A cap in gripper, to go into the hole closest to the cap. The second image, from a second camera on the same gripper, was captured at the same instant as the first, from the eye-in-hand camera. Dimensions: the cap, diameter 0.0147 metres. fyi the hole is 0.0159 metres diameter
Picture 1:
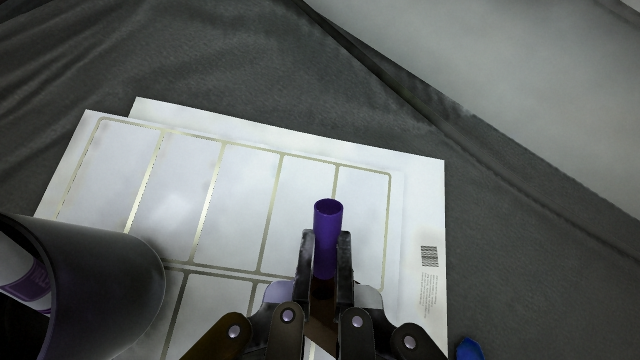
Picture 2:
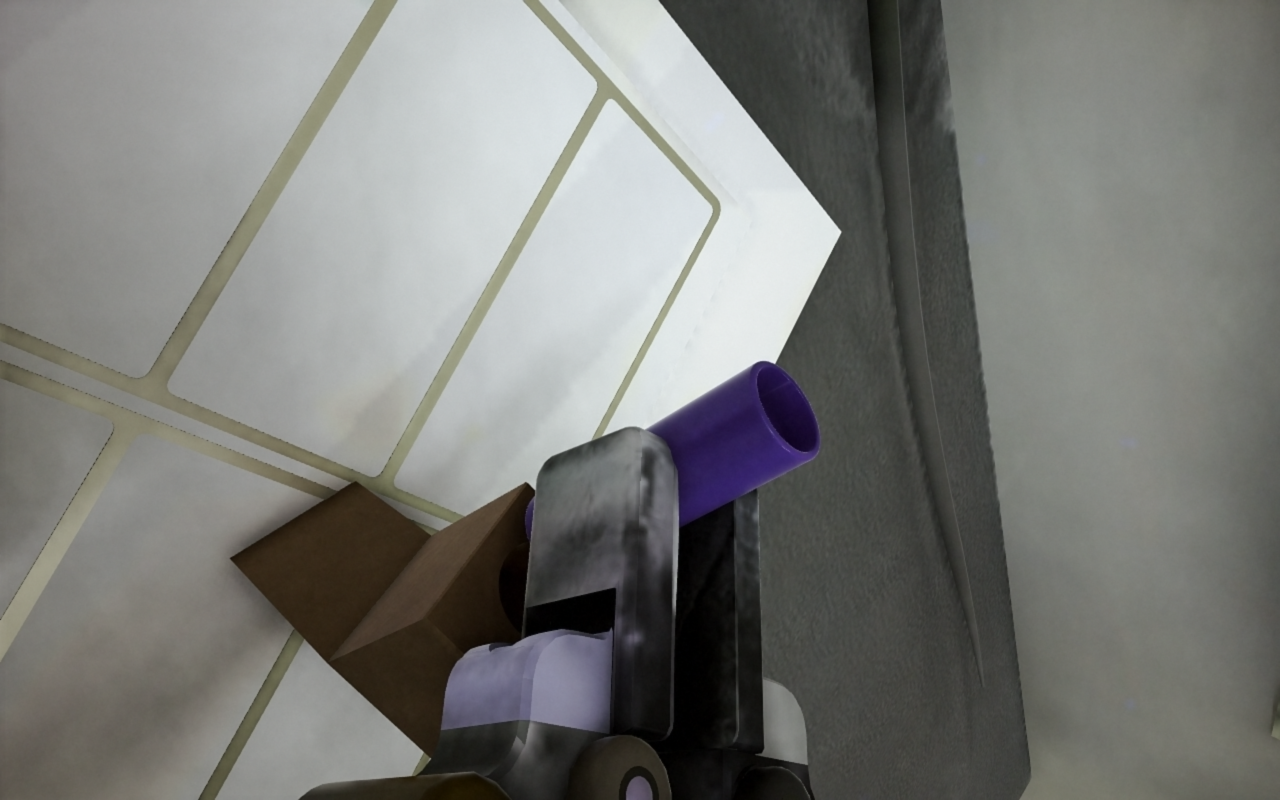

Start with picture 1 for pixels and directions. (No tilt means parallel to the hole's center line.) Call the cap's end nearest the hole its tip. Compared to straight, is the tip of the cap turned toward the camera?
Yes

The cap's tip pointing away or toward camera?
toward

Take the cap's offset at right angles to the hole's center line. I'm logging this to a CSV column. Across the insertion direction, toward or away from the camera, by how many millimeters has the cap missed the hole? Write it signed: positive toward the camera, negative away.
-8.1

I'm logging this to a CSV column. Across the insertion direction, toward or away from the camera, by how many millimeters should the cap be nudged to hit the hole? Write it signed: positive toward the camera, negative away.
8.1

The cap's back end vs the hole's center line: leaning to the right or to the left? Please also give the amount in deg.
right, 4 deg

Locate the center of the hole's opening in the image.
(322,286)

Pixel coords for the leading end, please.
(324,269)

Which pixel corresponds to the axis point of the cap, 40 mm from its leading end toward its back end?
(328,213)

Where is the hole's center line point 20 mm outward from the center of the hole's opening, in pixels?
(322,263)

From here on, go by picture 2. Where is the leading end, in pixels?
(561,534)

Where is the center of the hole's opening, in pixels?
(542,591)

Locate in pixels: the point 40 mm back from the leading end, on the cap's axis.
(762,422)

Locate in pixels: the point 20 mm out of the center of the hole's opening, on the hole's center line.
(628,555)

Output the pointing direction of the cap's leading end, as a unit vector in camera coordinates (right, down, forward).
[-0.71, 0.45, 0.54]

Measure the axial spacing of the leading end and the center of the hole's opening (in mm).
3.8 mm

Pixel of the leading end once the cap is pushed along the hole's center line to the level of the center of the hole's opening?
(546,541)

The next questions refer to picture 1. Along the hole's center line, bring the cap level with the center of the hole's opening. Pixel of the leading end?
(324,273)
